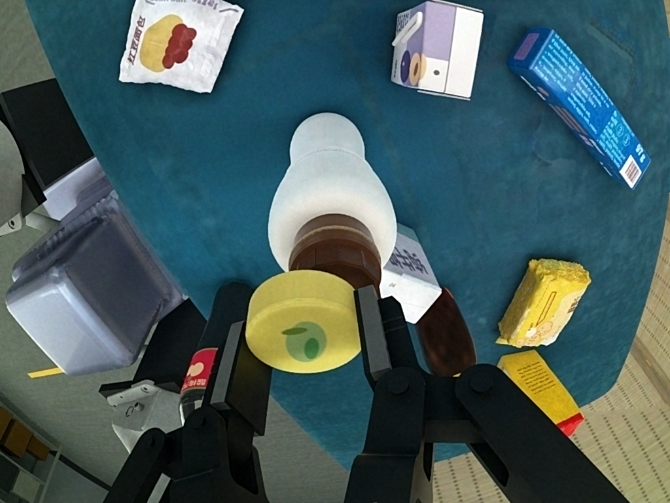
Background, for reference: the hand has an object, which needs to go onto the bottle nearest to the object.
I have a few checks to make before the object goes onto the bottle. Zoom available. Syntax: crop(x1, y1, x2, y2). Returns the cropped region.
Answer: crop(200, 180, 470, 450)
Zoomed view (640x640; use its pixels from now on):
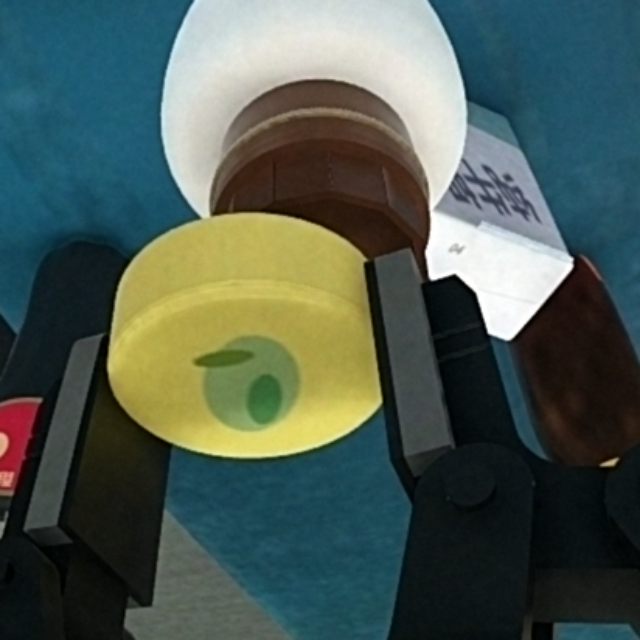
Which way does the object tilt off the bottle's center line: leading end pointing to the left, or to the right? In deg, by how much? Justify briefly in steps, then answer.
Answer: Leading end at (249, 307)
10 mm back along its center line: (250, 359)
If it were straight, that would be at (248, 354)
The difference has a component of 2.5 px to the right
At about 7.04 px/mm, that's 2.5 / 7.04 = 0.4 mm
Its back end leans asin(0.4 / 10) = 2° that way, so its leading end points to the left
=> Left, 2°
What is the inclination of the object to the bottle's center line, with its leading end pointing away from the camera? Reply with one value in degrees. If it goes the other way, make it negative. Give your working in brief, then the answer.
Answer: If it were straight, the object would be seen about 42° from end-on
It's seen about 48° from end-on
Its back end leans 48 - 42 = 6° further from the camera, so its leading end points nearer to the camera
=> -6
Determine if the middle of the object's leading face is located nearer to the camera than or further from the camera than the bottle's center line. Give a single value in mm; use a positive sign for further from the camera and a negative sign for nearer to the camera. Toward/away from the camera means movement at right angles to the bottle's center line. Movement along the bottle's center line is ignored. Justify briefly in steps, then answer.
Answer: Leading end at (249, 307), bottle at (324, 279)
Gap along the axis ≈ 8.9 mm
Pushed straight on, it lands at (251, 270)
Its miss has a component of 10.0 px nearer to the camera
Scale that way ≈ 4.79 px/mm
Offset = 10.0 / 4.79 = 2.1 mm
=> -2.1
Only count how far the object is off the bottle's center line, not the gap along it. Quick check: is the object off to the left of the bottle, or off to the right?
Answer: It's off to the left.
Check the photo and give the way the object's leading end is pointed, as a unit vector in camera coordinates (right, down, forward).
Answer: [-0.07, -0.62, 0.78]
